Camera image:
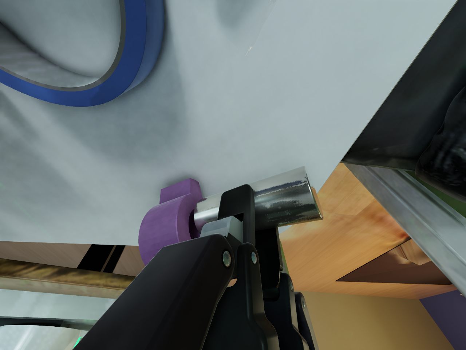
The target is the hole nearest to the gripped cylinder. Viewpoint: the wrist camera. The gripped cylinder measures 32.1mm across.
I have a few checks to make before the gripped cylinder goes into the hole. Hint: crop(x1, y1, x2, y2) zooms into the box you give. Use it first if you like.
crop(190, 110, 370, 290)
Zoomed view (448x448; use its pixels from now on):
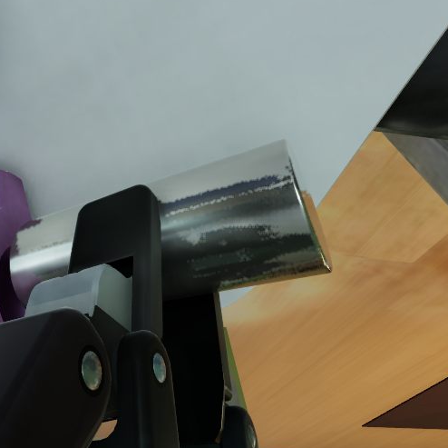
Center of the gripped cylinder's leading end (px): (44, 267)
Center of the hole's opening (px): (28, 294)
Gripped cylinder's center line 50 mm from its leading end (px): (185, 233)
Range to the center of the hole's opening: 14.2 cm
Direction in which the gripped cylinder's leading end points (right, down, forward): [-0.83, 0.31, 0.46]
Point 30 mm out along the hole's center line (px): (110, 271)
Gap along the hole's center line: 8.4 mm
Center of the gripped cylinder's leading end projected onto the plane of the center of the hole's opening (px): (22, 274)
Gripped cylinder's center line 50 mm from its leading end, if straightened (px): (191, 223)
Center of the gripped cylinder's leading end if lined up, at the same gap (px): (50, 288)

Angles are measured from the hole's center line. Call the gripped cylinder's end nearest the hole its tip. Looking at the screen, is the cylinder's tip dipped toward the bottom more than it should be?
No

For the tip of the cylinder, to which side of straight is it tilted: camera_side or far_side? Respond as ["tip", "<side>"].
["tip", "far_side"]

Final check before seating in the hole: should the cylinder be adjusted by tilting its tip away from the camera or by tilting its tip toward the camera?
It should be adjusted by tilting its tip 12° toward the camera.
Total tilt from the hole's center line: 12°
